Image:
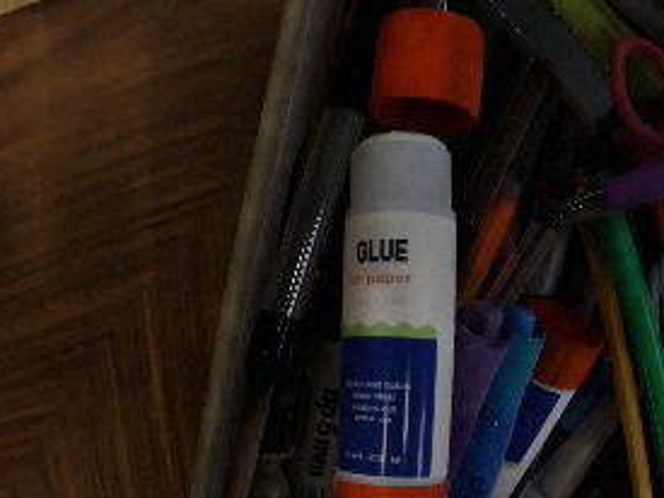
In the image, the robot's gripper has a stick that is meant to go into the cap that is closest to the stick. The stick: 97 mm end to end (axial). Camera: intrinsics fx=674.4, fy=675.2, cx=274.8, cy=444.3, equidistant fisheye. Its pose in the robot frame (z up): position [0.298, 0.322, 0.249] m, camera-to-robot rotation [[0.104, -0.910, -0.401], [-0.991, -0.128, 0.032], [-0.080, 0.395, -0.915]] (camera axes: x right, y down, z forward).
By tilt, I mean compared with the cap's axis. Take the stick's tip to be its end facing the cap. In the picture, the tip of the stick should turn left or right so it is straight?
right
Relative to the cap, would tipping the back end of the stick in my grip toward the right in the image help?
No
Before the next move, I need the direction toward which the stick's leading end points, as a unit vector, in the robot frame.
[0.94, 0.10, -0.33]
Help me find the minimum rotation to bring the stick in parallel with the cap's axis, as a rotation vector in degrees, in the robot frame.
[-2, -3, -6]
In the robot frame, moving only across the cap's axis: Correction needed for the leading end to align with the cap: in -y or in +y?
-y
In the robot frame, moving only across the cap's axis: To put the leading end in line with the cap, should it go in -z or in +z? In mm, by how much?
-z, 2.3 mm
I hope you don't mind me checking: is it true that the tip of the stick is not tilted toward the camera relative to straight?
Yes
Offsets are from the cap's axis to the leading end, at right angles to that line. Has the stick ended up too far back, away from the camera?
No
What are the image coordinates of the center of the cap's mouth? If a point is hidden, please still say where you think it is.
[423, 117]
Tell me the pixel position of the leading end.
[401, 145]
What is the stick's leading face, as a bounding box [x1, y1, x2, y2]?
[355, 129, 446, 160]
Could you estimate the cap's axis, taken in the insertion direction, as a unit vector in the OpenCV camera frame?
[0.12, -0.98, -0.13]
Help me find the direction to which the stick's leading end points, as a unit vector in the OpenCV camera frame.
[0.02, -1.00, -0.08]
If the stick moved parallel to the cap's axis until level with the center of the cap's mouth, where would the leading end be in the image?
[404, 110]
